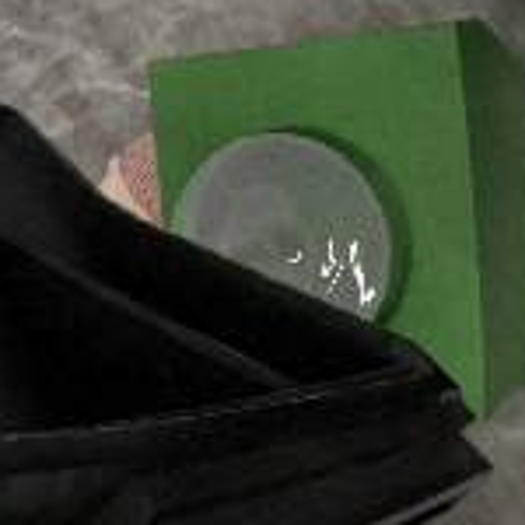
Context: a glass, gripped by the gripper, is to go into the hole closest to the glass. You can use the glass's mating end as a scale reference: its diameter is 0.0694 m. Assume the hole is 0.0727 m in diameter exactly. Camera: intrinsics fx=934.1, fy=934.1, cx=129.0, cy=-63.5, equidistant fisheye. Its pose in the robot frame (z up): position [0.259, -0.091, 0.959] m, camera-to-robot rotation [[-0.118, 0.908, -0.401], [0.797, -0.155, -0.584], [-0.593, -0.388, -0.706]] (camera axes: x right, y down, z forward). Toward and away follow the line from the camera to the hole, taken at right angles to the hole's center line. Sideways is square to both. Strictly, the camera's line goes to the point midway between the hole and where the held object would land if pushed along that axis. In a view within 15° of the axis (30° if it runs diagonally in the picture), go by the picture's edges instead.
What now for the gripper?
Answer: Tilt the glass's tail end 3.6 degrees toward the bottom of the picture and 4.7 degrees further from the camera, pivoting on its leading end. Then push it straight in.
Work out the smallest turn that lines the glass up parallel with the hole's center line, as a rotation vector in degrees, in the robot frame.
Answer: [3, 5, -1]
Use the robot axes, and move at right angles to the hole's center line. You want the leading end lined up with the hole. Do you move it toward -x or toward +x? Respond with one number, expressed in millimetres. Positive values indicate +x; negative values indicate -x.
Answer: 0
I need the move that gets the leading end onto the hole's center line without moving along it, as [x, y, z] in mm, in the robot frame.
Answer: [0.4, 0.5, -0.1]
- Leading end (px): (278, 251)
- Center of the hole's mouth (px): (298, 245)
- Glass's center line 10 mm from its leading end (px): (263, 256)
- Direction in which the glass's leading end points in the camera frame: [0.56, 0.17, 0.81]
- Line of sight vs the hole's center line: 29.3 degrees
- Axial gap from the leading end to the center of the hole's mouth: 12 mm
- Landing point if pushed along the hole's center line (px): (296, 243)
